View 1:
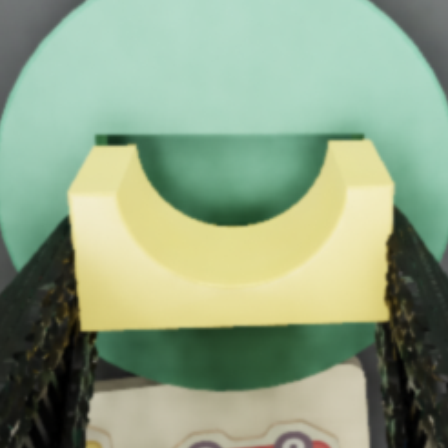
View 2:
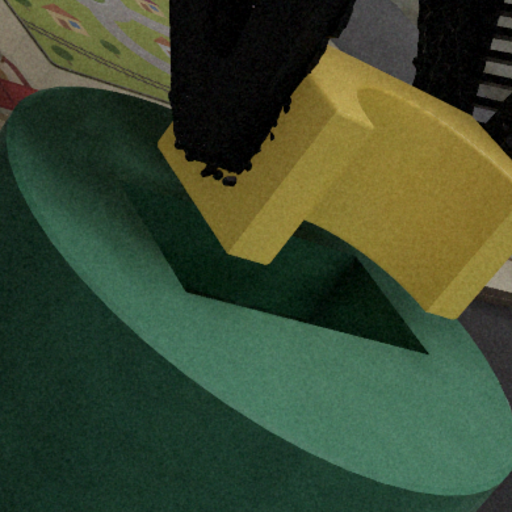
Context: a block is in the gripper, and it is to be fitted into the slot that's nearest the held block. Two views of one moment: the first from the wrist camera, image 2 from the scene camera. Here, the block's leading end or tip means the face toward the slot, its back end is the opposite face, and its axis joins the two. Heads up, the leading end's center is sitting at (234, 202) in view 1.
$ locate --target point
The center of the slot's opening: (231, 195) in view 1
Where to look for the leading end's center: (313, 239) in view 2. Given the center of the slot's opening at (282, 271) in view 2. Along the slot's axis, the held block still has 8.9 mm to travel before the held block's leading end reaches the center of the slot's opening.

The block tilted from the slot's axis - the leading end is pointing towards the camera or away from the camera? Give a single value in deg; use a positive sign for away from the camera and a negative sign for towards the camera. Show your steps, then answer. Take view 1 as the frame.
If it were straight, the block would be seen about 23° from end-on
It's seen about 22° from end-on
Its back end leans 23 - 22 = 1° towards the camera, so its leading end points away from the camera
So: 1
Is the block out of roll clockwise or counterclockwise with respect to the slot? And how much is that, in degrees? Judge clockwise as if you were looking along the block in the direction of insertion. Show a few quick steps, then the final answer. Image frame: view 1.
Across its leading end, its midline runs from (99, 206) to (367, 199)
Matched to the slot, that would run from (99, 203) to (367, 202)
So it's rolled about 1° counterclockwise
So: Counterclockwise, 1°
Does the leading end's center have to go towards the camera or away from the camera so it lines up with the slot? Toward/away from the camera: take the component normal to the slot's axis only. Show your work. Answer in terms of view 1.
View 1: leading end at (234, 202), slot at (231, 195)
View 2: leading end at (313, 239), slot at (282, 271)
Let g be the gap along the axis, d the offset away from view 1's camera, and s the offset to the right in view 1
s ≈ 0.7 mm
In view 1 it looks 1.6 mm out along the axis: 0.38 g + 0.93 d = 1.6
In view 2 it looks 7.7 mm out along the axis: 0.93 g + 0.24 d - 0.26 s = 7.7
Solving: g = 9.0 mm, d = -1.9 mm
So: Away
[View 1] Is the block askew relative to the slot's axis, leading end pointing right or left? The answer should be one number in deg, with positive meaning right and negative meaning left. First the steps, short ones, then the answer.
Leading end at (234, 202)
20 mm back along its center line: (234, 241)
If it were straight, that would be at (235, 242)
The difference has a component of 1.3 px left
At about 5.21 px/mm, that's 1.3 / 5.21 = 0.2 mm
Its back end leans asin(0.2 / 20) = 1° that way, so its leading end points right
So: 1
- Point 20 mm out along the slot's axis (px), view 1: (231, 232)
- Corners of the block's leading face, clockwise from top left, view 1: (94, 144), (369, 138), (366, 257), (104, 265)
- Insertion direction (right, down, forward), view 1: [-0.06, -0.32, 0.95]
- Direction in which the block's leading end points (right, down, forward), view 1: [-0.05, -0.30, 0.95]
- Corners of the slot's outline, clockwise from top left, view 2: (117, 179), (356, 256), (429, 355), (185, 292)
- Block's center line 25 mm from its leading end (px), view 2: (400, 128)
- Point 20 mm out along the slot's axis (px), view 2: (347, 184)
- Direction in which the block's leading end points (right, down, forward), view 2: [-0.60, 0.73, 0.32]
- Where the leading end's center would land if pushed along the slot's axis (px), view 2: (284, 278)
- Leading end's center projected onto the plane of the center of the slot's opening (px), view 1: (234, 187)
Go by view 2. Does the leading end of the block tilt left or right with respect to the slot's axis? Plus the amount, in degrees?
Left, 1°
